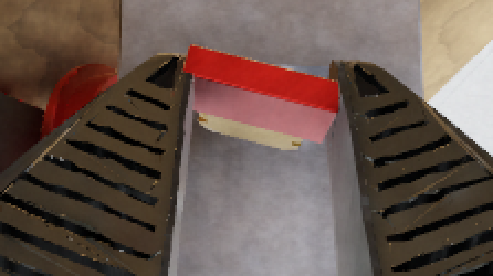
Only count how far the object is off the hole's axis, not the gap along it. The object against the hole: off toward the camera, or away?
toward the camera

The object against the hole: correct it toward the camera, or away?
away

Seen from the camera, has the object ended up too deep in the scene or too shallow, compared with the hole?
Too shallow

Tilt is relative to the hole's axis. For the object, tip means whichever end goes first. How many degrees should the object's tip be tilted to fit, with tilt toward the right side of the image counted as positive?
2°

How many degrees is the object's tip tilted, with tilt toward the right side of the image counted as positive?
-2°

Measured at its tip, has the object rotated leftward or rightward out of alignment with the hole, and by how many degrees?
Leftward, 2°

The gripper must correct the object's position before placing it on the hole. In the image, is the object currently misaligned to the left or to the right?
To the left

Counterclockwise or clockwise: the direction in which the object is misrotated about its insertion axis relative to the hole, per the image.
clockwise

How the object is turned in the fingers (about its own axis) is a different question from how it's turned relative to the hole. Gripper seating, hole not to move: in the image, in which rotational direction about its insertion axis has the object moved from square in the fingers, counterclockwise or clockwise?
Clockwise

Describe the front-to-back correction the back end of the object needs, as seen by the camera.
Leaning away from the camera

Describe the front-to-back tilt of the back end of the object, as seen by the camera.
Leaning toward the camera

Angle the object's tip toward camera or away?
toward
